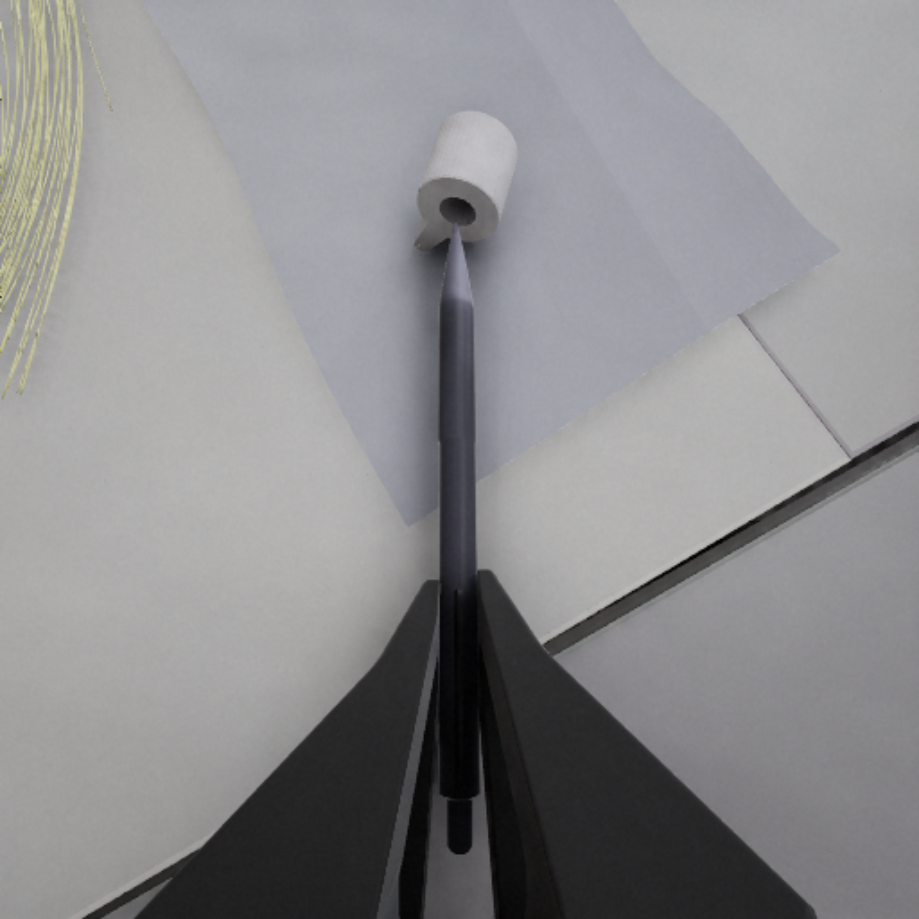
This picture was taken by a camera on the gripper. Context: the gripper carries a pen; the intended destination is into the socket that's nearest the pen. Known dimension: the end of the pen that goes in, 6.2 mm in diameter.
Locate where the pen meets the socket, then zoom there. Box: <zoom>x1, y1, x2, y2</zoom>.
<zoom>360, 150, 540, 330</zoom>
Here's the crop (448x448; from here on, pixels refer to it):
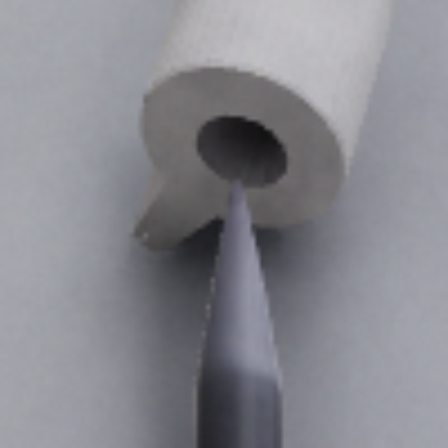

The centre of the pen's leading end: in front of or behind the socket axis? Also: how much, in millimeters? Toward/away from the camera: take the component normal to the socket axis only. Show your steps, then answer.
Leading end at [236, 180], socket at [241, 152]
Gap along the axis ≈ 1.9 mm
Pushed straight in, it lands at [241, 166]
Its miss has a component of 12.9 px away from the viewer
Scale that way ≈ 6.57 px/mm
Offset = 12.9 / 6.57 = 2.0 mm
Final answer: 2.0 mm behind

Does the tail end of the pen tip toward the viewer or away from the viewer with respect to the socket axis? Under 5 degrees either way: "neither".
neither
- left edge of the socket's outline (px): [196, 135]
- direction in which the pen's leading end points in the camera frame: [-0.01, -0.96, 0.27]
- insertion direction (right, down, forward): [0.25, -0.93, 0.26]
